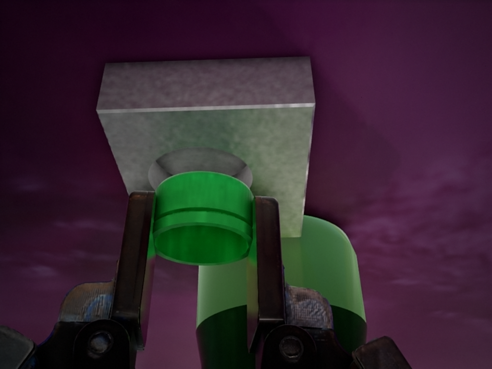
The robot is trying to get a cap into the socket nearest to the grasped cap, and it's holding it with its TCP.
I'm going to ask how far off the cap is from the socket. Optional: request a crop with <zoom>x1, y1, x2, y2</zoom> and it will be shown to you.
<zoom>70, 110, 270, 310</zoom>
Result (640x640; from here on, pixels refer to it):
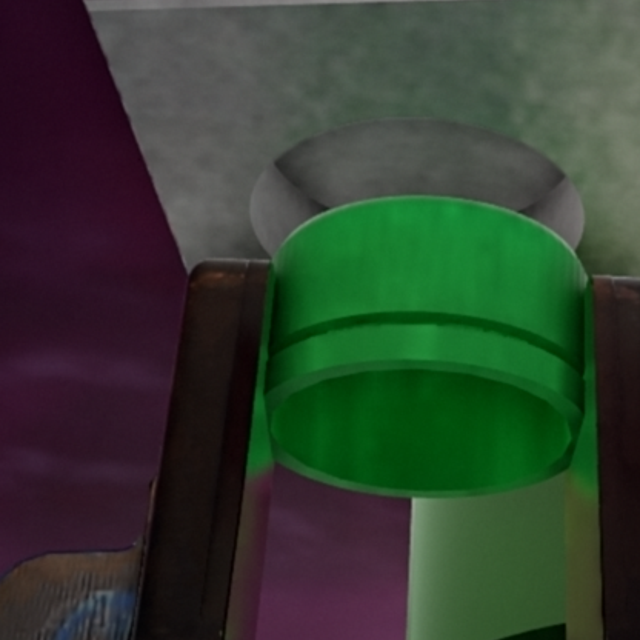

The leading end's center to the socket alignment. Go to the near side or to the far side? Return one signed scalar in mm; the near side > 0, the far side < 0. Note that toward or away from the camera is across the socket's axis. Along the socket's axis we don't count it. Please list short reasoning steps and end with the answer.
Leading end at (430, 269), socket at (418, 221)
Gap along the axis ≈ 2.5 mm
Pushed straight in, it lands at (431, 247)
Its miss has a component of 25.1 px to the far side
Scale that way ≈ 6.28 px/mm
Offset = 25.1 / 6.28 = 4.0 mm
Final answer: 4.0

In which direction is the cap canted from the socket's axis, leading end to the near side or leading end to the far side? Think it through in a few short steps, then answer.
Leading end at (430, 269)
10 mm back along its center line: (425, 367)
If it were straight, that would be at (426, 363)
The difference has a component of 4.6 px to the far side
At about 5.78 px/mm, that's 4.6 / 5.78 = 0.8 mm
Its rear end leans asin(0.8 / 10) = 5° that way, so its leading end points to the near side
Final answer: Near side

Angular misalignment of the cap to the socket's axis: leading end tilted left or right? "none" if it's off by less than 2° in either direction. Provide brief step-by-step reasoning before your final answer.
Leading end at (430, 269)
10 mm back along its center line: (425, 367)
If it were straight, that would be at (426, 363)
The difference has a component of 1.3 px left
At about 11.35 px/mm, that's 1.3 / 11.35 = 0.1 mm
Its rear end leans asin(0.1 / 10) = 1° that way, so its leading end points right
Final answer: none

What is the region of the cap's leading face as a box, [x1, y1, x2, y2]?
[274, 186, 586, 340]

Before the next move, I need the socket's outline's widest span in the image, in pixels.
333 px

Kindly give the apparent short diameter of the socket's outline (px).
193 px

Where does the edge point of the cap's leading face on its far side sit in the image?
(427, 340)

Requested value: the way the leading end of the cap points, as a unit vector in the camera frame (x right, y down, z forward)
[0.01, -0.86, 0.51]

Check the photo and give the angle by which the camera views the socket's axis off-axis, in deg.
55°

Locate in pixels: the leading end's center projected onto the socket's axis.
(417, 244)

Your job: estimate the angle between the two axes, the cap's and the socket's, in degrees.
5°
